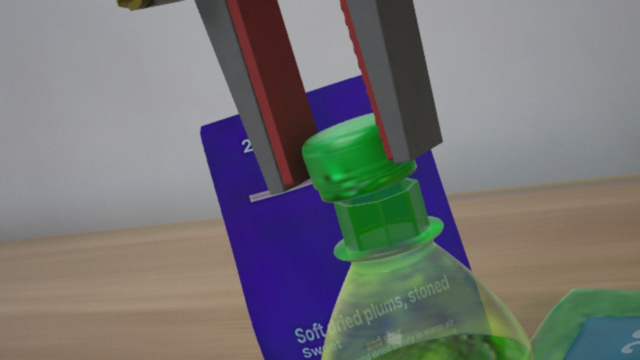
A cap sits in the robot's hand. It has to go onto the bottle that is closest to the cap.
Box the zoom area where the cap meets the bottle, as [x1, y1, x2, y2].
[260, 80, 450, 270]
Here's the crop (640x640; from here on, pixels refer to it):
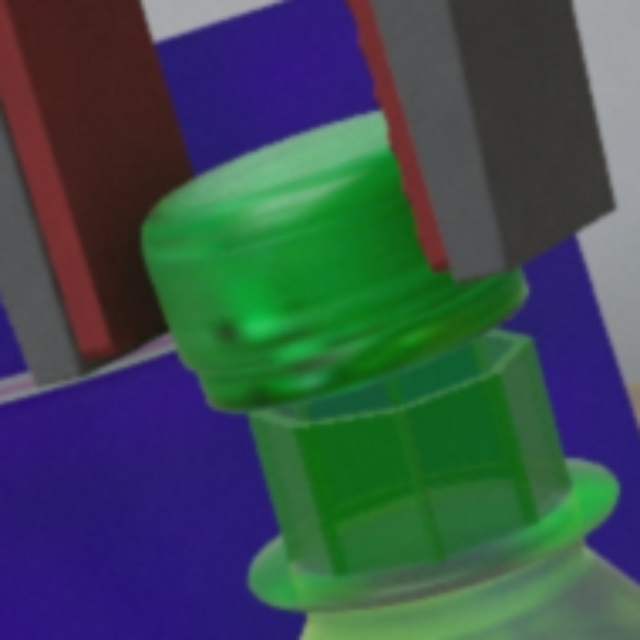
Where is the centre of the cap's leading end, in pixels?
[368, 348]
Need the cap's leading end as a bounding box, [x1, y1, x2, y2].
[209, 285, 529, 414]
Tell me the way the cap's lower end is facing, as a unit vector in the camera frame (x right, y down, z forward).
[0.33, 0.92, 0.18]
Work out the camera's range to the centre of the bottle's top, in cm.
32.8 cm
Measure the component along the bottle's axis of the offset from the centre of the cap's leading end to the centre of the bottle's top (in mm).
4
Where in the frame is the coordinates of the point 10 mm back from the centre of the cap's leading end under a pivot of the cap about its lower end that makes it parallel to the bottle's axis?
[337, 234]
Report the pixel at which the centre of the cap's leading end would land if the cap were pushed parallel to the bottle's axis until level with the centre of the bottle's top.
[379, 388]
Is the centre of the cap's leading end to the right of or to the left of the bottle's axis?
Left
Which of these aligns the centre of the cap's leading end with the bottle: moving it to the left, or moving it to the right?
Right
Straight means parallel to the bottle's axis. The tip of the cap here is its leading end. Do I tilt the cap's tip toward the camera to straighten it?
No.
